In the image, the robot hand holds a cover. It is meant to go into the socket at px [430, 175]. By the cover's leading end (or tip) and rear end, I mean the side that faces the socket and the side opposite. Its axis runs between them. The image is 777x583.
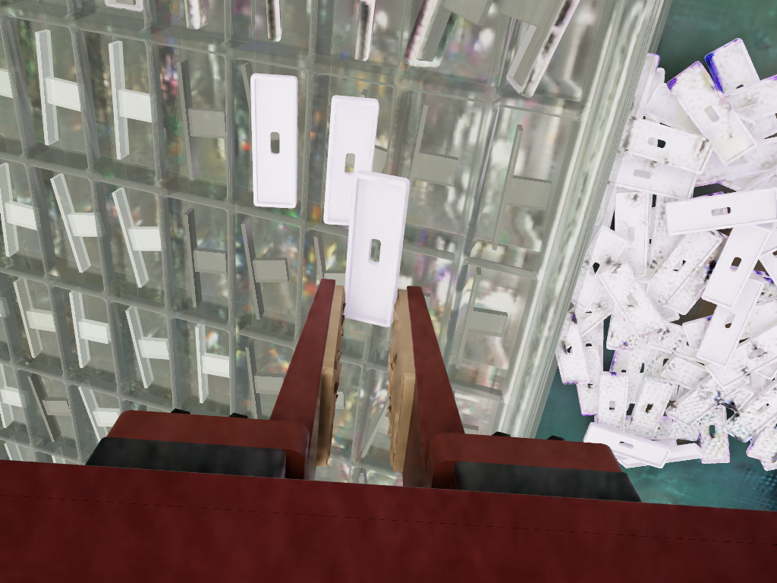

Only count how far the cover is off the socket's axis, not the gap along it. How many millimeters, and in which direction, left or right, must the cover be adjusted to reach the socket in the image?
5.9 mm, right

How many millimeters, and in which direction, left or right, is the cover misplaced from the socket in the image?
5.9 mm, left

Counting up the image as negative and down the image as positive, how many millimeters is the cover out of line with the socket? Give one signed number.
+7.6 mm
